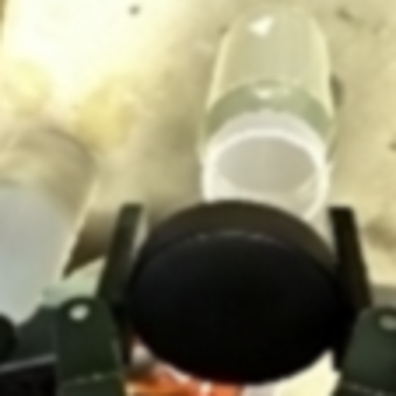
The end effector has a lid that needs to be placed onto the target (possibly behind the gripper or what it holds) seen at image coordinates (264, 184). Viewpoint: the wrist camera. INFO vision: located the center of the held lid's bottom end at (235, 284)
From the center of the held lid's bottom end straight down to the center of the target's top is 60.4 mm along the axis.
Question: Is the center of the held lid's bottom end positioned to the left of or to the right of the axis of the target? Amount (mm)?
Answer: 5.6 mm left

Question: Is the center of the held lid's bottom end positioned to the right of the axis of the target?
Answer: no

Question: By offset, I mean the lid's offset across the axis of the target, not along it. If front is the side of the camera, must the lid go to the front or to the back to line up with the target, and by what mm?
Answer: To the back, 10.5 mm.
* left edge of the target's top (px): (201, 179)
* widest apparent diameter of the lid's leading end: 207 px
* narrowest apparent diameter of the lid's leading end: 155 px
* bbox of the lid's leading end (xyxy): [134, 198, 340, 354]
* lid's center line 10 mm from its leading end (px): (232, 313)
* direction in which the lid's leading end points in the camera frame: [0.11, -0.63, 0.77]
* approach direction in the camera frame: [0.12, -0.64, 0.76]
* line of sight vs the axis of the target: 33.5°
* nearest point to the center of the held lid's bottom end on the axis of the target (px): (255, 317)
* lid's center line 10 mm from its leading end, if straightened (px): (232, 313)
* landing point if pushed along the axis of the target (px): (248, 154)
